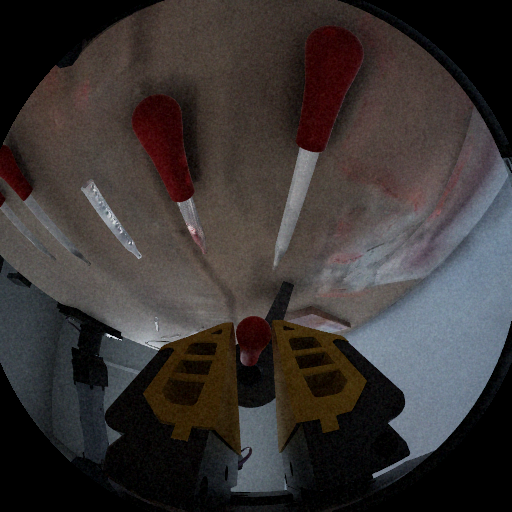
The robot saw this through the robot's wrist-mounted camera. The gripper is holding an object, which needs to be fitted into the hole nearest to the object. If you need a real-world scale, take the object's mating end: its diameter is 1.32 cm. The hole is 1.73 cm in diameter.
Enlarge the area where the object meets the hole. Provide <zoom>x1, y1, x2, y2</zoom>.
<zoom>200, 300, 300, 400</zoom>
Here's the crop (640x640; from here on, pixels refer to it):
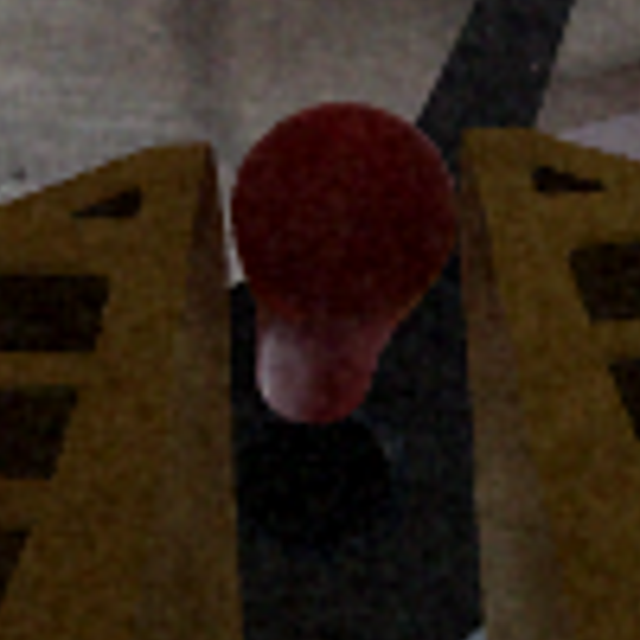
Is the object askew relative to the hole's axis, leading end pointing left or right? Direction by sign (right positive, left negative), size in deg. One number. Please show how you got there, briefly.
Leading end at (313, 374)
30 mm back along its center line: (340, 232)
If it were straight, that would be at (325, 342)
The difference has a component of 15.3 px right
At about 14.48 px/mm, that's 15.3 / 14.48 = 1.1 mm
Its back end leans asin(1.1 / 30) = 2° that way, so its leading end points left
Answer: -2
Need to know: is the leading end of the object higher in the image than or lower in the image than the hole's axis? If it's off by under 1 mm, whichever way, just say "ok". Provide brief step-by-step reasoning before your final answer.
Leading end at (313, 374), hole at (322, 480)
Gap along the axis ≈ 10.0 mm
Pushed straight in, it lands at (310, 381)
Its miss has a component of 98.6 px toward the top of the picture
Scale that way ≈ 9.7 px/mm
Offset = 98.6 / 9.7 = 10.2 mm
Answer: Higher
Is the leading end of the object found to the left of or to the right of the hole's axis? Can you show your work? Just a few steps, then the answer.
Leading end at (313, 374), hole at (322, 480)
Gap along the axis ≈ 10.0 mm
Pushed straight in, it lands at (310, 381)
Its miss has a component of 12.6 px left
Scale that way ≈ 10.27 px/mm
Offset = 12.6 / 10.27 = 1.2 mm
Answer: Left
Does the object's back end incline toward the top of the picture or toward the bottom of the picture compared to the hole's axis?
Up
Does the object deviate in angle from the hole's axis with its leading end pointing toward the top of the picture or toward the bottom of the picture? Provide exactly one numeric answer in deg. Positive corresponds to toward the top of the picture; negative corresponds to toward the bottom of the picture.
-16
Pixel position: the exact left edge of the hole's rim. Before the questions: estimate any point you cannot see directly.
(231, 477)
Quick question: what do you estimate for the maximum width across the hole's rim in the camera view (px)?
181 px
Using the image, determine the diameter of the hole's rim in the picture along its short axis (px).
168 px
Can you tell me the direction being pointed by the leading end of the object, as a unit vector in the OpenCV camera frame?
[-0.09, 0.77, 0.63]
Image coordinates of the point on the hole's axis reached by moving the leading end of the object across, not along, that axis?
(326, 481)
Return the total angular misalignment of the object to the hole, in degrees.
16 degrees
